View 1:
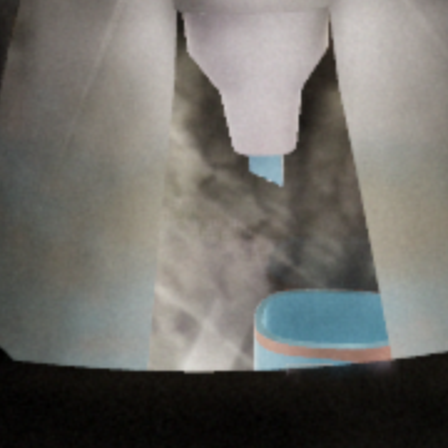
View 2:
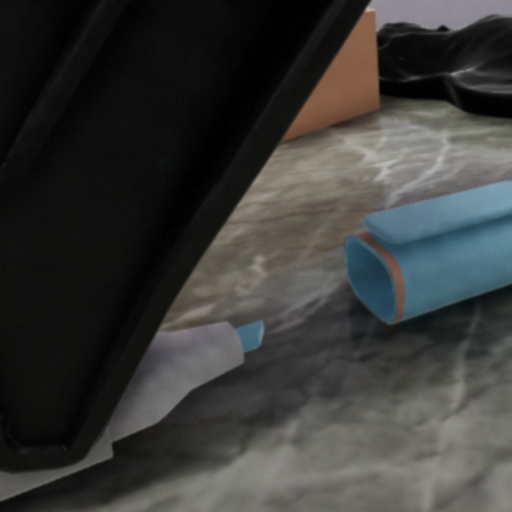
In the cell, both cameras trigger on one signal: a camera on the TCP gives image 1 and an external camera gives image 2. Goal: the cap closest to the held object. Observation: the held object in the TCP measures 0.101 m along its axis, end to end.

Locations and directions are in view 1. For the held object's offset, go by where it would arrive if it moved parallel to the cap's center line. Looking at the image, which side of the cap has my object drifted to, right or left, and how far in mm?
Left, 9.0 mm

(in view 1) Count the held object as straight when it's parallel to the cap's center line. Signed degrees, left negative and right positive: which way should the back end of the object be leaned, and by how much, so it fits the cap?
+4°

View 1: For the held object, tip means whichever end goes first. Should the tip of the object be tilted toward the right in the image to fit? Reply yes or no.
no

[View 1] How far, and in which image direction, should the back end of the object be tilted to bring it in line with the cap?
4° to the right
